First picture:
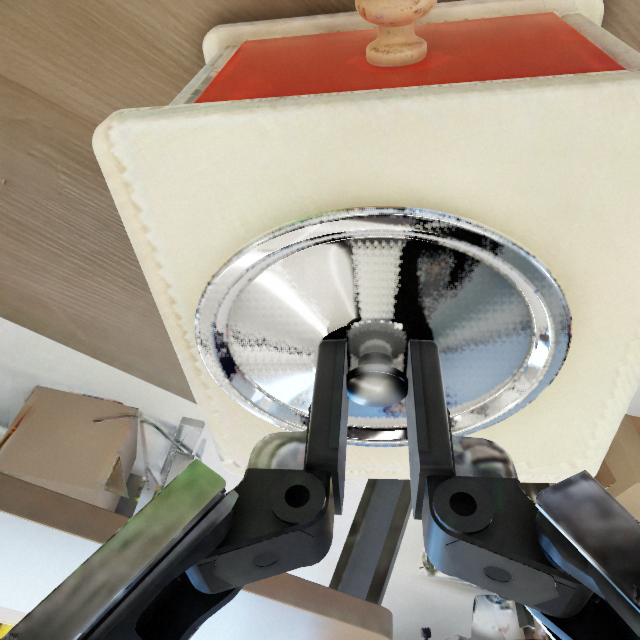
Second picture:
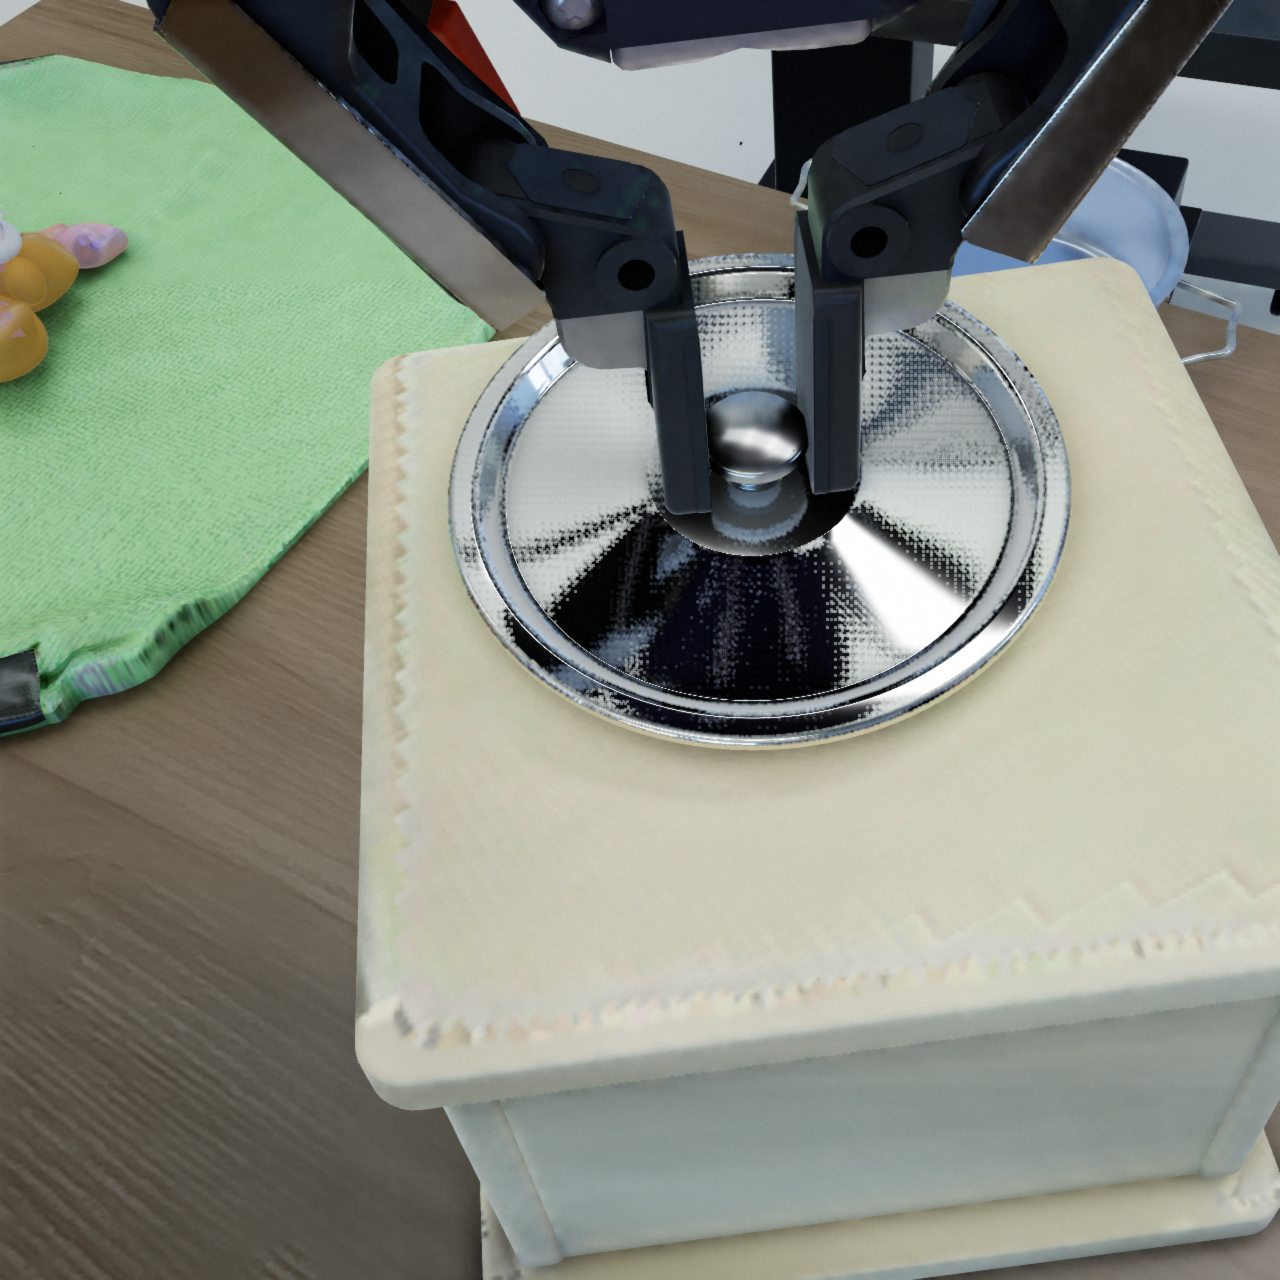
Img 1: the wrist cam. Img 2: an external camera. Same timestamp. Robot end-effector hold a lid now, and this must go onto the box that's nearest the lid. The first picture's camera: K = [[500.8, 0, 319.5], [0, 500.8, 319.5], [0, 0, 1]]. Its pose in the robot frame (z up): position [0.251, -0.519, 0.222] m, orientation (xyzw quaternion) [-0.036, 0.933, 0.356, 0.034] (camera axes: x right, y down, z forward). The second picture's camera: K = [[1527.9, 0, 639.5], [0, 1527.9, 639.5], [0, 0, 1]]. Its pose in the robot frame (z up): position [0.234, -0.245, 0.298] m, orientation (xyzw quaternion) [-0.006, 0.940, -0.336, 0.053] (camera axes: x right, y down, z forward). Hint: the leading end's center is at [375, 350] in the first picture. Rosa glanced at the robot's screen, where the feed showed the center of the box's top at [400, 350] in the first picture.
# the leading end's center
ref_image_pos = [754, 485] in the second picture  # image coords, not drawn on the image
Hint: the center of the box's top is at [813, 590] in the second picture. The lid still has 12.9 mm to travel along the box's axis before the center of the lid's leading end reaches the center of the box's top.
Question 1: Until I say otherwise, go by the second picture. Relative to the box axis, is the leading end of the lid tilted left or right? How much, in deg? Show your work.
Leading end at [754, 485]
10 mm back along its center line: [753, 445]
If it were straight, that would be at [751, 440]
The difference has a component of 1.2 px right
At about 6.43 px/mm, that's 1.2 / 6.43 = 0.2 mm
Its back end leans asin(0.2 / 10) = 1° that way, so its leading end points left
Final answer: 1° left
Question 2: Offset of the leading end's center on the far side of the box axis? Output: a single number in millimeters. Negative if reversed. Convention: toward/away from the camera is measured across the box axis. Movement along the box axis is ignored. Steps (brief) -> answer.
The second picture: leading end at [754, 485], box at [813, 590]
The first picture: leading end at [375, 350], box at [400, 350]
Let g be the gap along the axis, d the offset away from the second picture's camera, and s the offset to the right in the second picture
s ≈ -9.0 mm
In the second picture it looks 17.1 mm out along the axis: 0.66 g + 0.75 d + 0.02 s = 17.1
In the first picture it looks -0.2 mm out along the axis: 0.71 g - 0.7 d + 0.12 s = -0.2
Solving: g = 12.8 mm, d = 11.8 mm
Final answer: 11.8
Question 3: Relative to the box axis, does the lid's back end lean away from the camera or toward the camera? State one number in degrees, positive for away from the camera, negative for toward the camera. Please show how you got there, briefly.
Leading end at [754, 485]
10 mm back along its center line: [753, 445]
If it were straight, that would be at [751, 440]
The difference has a component of 5.2 px toward the camera
At about 4.44 px/mm, that's 5.2 / 4.44 = 1.2 mm
Its back end leans asin(1.2 / 10) = 7° that way, so its leading end points away from the camera
Final answer: -7
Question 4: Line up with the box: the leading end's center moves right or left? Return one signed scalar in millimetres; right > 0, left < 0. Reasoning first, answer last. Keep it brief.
Leading end at [754, 485], box at [813, 590]
Gap along the axis ≈ 12.9 mm
Pushed straight on, it lands at [757, 540]
Its miss has a component of 54.5 px left
Scale that way ≈ 6.08 px/mm
Offset = 54.5 / 6.08 = 9.0 mm
Final answer: 9.0
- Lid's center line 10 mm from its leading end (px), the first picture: [375, 380]
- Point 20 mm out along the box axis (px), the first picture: [403, 400]
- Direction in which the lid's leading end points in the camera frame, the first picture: [0.07, -0.75, 0.66]
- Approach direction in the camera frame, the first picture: [0.09, -0.66, 0.74]
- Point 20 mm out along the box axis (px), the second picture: [812, 504]
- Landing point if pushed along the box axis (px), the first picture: [376, 319]
